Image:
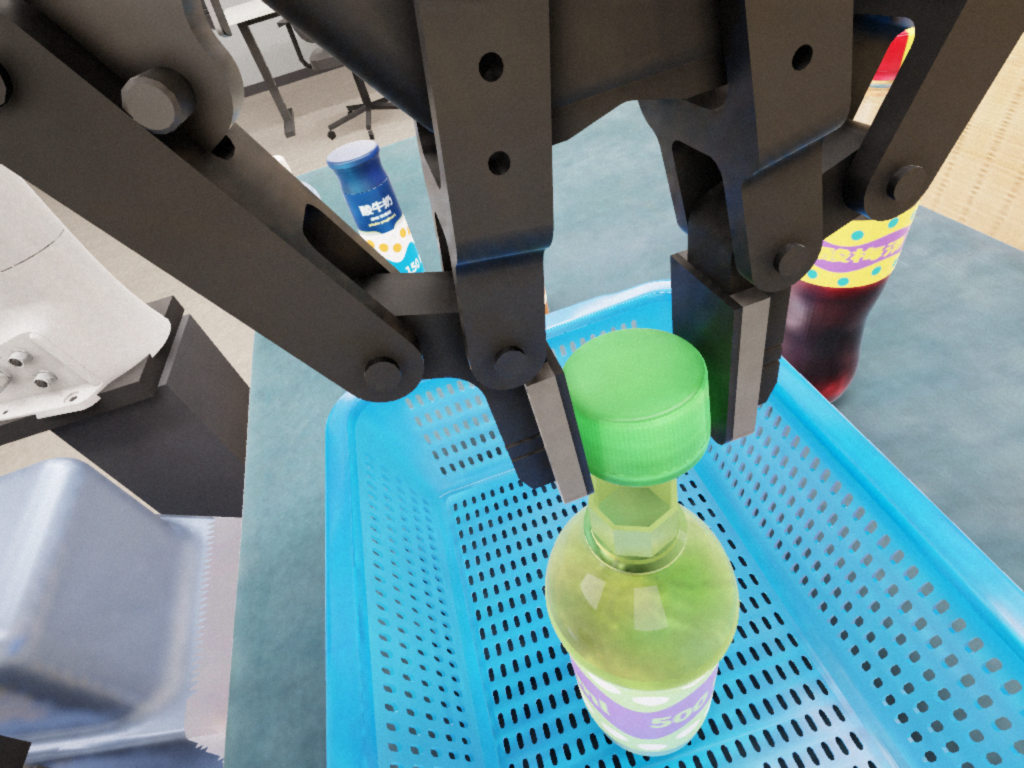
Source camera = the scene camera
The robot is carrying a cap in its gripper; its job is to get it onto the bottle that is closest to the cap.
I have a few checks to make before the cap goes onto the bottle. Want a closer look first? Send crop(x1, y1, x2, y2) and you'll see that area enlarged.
crop(510, 310, 800, 600)
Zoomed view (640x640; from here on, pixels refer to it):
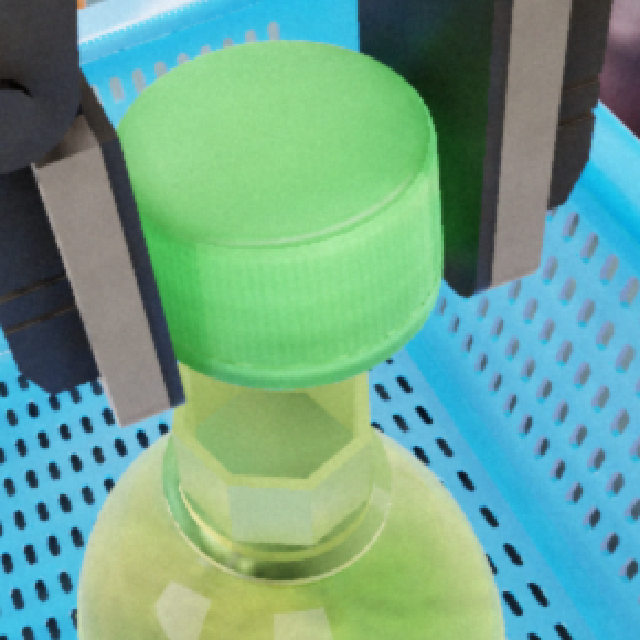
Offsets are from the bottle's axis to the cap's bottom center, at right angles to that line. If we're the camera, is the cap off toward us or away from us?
toward us
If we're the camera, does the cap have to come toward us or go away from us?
away from us
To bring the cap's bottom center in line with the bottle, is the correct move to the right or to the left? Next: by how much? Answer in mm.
1.8 mm left
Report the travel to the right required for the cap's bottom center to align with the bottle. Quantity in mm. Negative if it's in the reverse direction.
-1.8
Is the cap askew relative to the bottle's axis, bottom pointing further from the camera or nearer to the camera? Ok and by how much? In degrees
3° nearer
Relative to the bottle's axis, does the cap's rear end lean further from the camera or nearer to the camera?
further
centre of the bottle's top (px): (270, 400)
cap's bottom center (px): (279, 266)
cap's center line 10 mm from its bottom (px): (272, 196)
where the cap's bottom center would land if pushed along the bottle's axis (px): (286, 431)
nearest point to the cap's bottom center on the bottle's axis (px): (260, 234)
